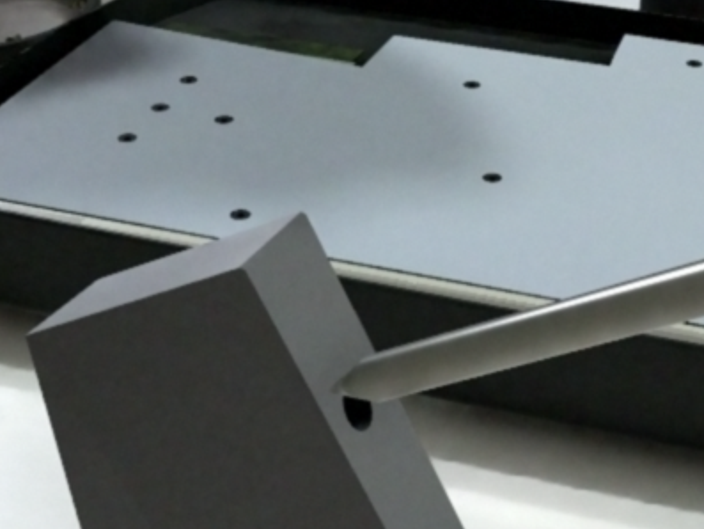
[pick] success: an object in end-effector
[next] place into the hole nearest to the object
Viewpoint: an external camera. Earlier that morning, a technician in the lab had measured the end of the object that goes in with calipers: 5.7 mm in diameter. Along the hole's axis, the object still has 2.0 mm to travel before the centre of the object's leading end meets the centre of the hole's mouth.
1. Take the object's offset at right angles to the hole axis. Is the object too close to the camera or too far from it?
Too close
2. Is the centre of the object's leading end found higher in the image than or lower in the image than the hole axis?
higher
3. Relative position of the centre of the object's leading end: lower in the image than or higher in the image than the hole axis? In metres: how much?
0.0027 m higher
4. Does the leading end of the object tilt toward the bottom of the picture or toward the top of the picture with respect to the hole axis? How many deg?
1° down
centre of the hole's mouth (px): (357,407)
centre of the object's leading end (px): (325,391)
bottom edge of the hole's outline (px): (364,431)
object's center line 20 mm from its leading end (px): (467,353)
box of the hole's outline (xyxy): [342, 382, 372, 431]
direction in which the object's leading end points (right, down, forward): [-0.87, 0.17, 0.46]
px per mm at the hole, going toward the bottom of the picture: 7.9
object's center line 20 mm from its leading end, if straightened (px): (470,356)
